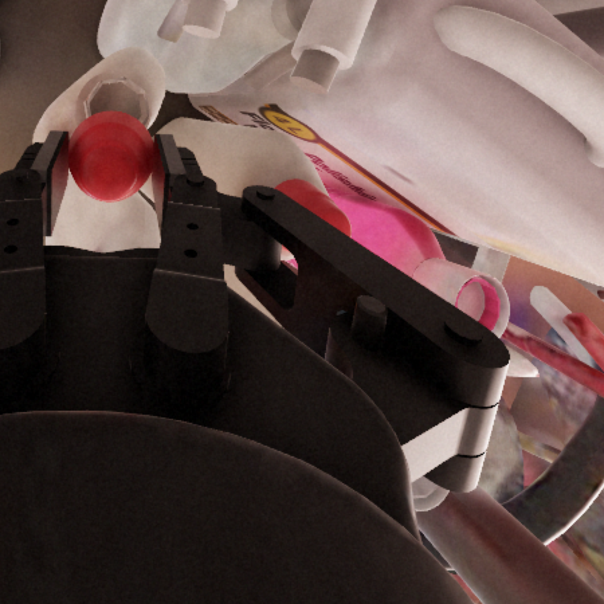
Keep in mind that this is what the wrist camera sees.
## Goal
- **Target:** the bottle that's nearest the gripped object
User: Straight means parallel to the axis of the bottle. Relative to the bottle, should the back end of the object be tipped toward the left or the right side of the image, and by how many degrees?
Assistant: Toward the right side, 10 degrees
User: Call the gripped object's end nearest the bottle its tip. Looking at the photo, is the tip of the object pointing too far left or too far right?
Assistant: It's pointing too far right.
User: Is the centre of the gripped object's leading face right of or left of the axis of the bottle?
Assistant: Left
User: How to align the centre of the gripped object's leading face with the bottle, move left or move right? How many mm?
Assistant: 5 mm right
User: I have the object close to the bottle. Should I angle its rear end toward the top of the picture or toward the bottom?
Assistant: Top
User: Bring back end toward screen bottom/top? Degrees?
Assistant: Toward screen top, 3°
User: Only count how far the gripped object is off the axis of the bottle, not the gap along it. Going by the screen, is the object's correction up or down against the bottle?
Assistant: The correction is up on the screen.
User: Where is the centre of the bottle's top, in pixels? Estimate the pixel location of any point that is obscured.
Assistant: x=118, y=109
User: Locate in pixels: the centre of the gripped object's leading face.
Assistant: x=111, y=154
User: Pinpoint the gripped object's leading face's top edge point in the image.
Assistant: x=111, y=110
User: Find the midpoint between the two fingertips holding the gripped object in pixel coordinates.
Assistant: x=110, y=162
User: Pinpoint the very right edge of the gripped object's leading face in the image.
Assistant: x=155, y=154
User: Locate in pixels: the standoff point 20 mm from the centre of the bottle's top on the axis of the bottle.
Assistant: x=127, y=110
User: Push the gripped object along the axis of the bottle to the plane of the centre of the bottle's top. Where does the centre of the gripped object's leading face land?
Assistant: x=107, y=151
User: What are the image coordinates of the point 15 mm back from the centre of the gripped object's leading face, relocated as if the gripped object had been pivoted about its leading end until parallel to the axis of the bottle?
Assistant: x=117, y=160
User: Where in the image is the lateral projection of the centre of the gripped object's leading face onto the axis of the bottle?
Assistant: x=122, y=109
